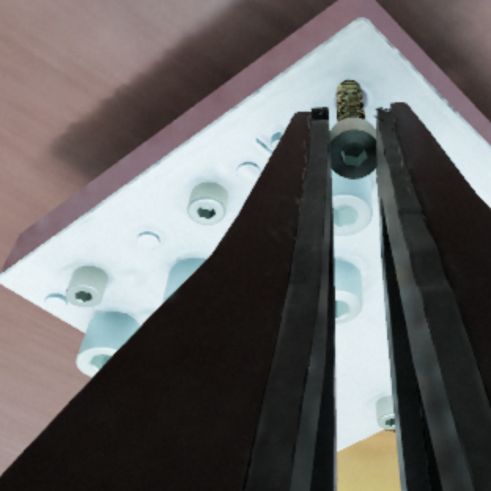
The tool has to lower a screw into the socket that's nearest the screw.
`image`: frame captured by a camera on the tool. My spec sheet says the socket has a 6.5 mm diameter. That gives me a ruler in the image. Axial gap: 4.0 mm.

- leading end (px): (348, 88)
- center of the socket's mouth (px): (350, 100)
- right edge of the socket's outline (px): (367, 99)
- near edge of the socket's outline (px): (349, 86)
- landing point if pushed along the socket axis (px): (347, 75)
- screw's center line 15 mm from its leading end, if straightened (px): (351, 146)

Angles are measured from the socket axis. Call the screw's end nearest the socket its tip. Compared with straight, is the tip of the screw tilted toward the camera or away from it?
The tip is tilted 15.6° away from the camera.

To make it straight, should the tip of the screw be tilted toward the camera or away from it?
The tip should be tilted 15.6° toward the camera.

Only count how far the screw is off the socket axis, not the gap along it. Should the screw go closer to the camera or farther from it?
Farther
